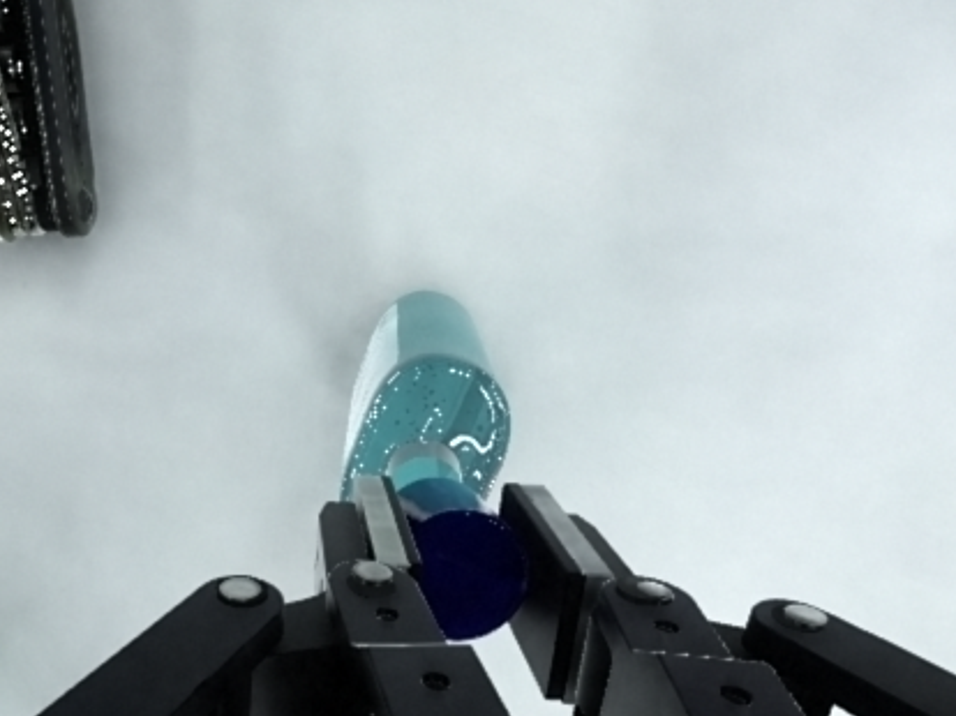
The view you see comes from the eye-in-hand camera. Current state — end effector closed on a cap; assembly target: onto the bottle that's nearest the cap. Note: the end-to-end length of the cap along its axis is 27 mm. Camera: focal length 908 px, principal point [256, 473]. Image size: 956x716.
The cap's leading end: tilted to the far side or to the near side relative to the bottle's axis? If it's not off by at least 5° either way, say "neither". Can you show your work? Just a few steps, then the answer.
Leading end at [433, 532]
20 mm back along its center line: [452, 564]
If it were straight, that would be at [438, 578]
The difference has a component of 12.2 px to the near side
At about 5.22 px/mm, that's 12.2 / 5.22 = 2.3 mm
Its back end leans asin(2.3 / 20) = 7° that way, so its leading end points to the far side
Final answer: Far side
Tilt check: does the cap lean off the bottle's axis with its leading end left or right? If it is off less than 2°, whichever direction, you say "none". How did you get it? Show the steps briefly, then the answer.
Leading end at [433, 532]
20 mm back along its center line: [452, 564]
If it were straight, that would be at [438, 578]
The difference has a component of 15.8 px right
At about 5.89 px/mm, that's 15.8 / 5.89 = 2.7 mm
Its back end leans asin(2.7 / 20) = 8° that way, so its leading end points left
Final answer: Left
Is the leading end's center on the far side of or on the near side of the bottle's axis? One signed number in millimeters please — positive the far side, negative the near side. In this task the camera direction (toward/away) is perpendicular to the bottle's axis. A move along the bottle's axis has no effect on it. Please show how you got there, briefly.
Leading end at [433, 532], bottle at [422, 474]
Gap along the axis ≈ 15.5 mm
Pushed straight on, it lands at [430, 502]
Its miss has a component of 28.2 px to the far side
Scale that way ≈ 4.47 px/mm
Offset = 28.2 / 4.47 = 6.3 mm
Final answer: 6.3
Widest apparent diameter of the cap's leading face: 116 px
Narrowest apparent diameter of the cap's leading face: 109 px
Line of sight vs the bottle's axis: 20°
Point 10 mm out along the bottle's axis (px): [424, 492]
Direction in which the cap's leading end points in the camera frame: [0.03, -0.22, 0.98]
